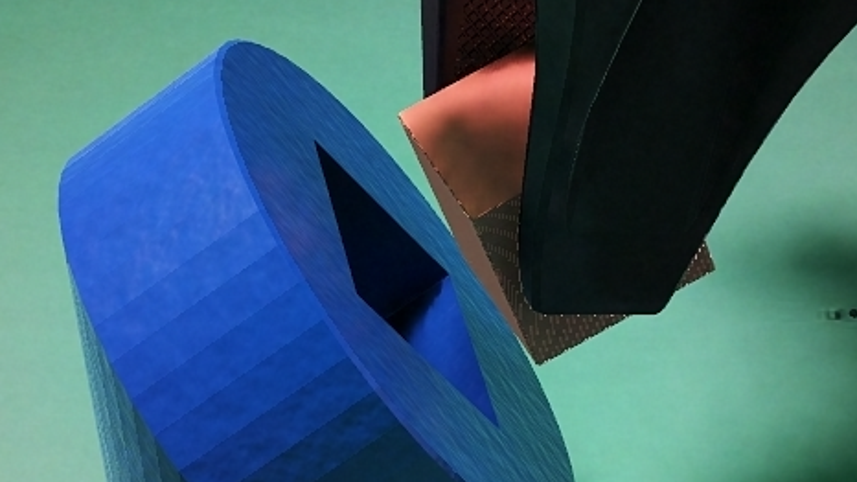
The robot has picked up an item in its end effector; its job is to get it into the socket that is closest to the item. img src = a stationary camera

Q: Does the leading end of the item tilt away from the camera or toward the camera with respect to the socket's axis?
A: Toward

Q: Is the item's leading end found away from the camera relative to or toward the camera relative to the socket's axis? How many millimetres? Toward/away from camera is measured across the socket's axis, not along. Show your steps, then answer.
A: Leading end at x=466, y=239, socket at x=406, y=283
Gap along the axis ≈ 10.3 mm
Pushed straight in, it lands at x=409, y=278
Its miss has a component of 5.6 px away from the camera
Scale that way ≈ 1.71 px/mm
Offset = 5.6 / 1.71 = 3.3 mm
Answer: Away, 3.3 mm

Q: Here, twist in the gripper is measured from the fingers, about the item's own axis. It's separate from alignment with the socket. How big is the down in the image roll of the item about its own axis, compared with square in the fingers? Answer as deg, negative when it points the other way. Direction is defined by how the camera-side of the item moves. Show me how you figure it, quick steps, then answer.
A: Across its leading end, its midline runs from x=432, y=165 to x=498, y=310
Square in the fingers, that would run from x=431, y=163 to x=499, y=312
So it's rolled about 1° down in the image
Answer: 1

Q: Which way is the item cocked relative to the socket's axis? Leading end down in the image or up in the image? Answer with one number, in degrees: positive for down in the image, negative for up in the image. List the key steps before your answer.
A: Leading end at x=466, y=239
10 mm back along its center line: x=526, y=207
If it were straight, that would be at x=522, y=201
The difference has a component of 7.4 px down in the image
At about 6.93 px/mm, that's 7.4 / 6.93 = 1.1 mm
Its rear end leans asin(1.1 / 10) = 6° that way, so its leading end points up in the image
Answer: -6
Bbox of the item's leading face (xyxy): [396, 113, 537, 368]
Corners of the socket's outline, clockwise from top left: x=313, y=138, x=449, y=274, x=500, y=431, x=356, y=294
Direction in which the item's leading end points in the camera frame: [-0.88, 0.48, -0.05]
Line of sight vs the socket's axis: 76°
